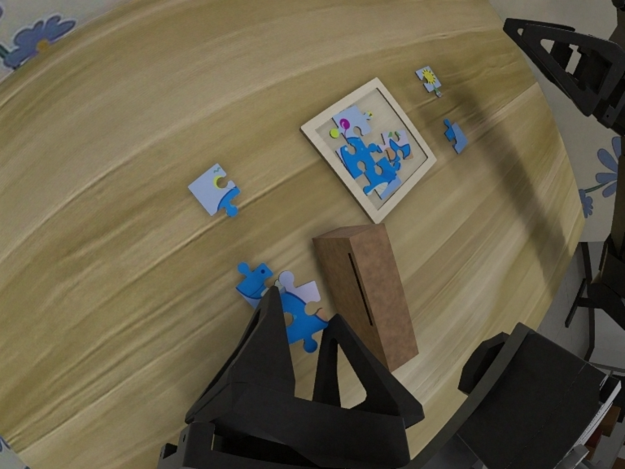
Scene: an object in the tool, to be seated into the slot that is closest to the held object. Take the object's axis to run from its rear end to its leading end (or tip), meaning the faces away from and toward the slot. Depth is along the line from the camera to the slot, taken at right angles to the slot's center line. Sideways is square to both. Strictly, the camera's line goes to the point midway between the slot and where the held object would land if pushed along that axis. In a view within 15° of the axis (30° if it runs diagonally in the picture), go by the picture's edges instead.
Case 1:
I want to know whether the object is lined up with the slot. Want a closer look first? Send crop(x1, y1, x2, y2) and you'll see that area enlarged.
crop(230, 160, 420, 350)
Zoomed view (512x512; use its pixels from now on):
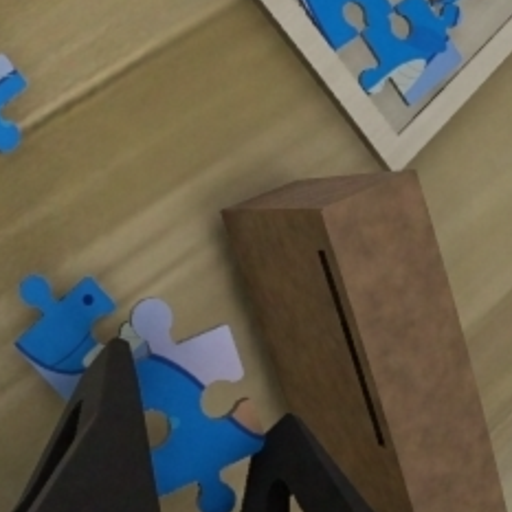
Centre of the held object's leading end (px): (246, 386)
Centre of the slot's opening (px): (353, 353)
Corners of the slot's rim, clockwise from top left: (316, 249), (324, 250), (386, 449), (378, 445)
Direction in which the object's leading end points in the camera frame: [0.88, -0.32, 0.35]
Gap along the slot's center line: 31 mm
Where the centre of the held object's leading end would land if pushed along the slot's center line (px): (361, 329)

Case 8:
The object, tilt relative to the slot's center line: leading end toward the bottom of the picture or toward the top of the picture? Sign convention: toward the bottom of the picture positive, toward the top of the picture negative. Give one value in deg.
1

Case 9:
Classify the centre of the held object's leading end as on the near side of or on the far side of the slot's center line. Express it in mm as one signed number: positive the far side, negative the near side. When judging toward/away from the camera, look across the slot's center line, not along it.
-10

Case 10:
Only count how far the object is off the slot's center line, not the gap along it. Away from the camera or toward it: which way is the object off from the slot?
toward

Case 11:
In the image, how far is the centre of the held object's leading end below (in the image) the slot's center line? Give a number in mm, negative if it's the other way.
-4

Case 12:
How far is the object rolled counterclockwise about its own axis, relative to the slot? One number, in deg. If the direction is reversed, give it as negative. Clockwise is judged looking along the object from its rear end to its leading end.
0
